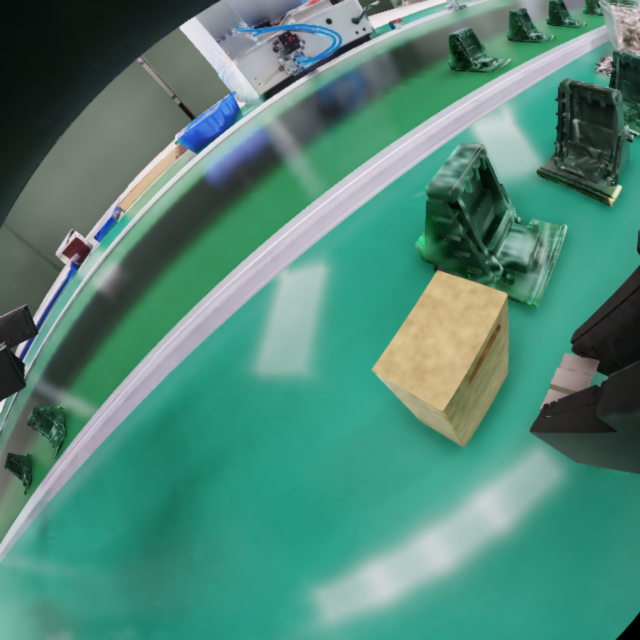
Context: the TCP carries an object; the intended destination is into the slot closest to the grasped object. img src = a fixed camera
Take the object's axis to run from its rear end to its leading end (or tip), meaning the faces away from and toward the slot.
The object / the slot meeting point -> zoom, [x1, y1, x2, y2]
[430, 260, 600, 430]
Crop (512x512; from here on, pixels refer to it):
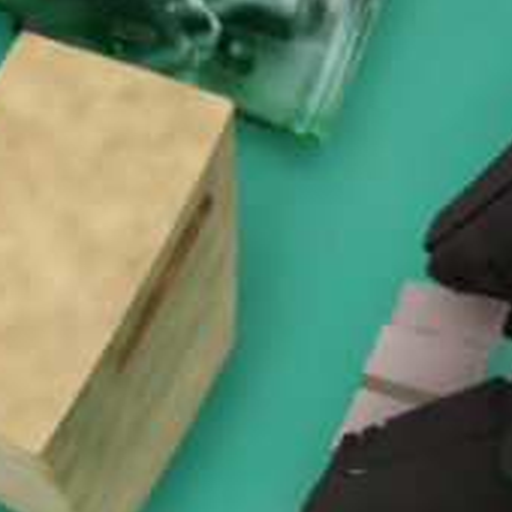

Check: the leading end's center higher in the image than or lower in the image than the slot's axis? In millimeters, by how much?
0.5 mm higher

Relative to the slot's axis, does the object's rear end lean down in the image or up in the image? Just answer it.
up

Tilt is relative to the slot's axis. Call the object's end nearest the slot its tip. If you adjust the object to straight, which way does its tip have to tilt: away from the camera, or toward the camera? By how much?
Toward the camera, 21.8 degrees

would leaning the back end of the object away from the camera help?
yes

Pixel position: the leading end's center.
(372, 365)

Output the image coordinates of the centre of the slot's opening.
(167, 276)

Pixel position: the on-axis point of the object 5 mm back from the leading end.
(422, 379)

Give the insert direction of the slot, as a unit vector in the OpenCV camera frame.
[-0.64, -0.34, 0.69]

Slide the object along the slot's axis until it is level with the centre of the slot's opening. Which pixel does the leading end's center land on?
(166, 269)

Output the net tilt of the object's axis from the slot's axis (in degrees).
23.1
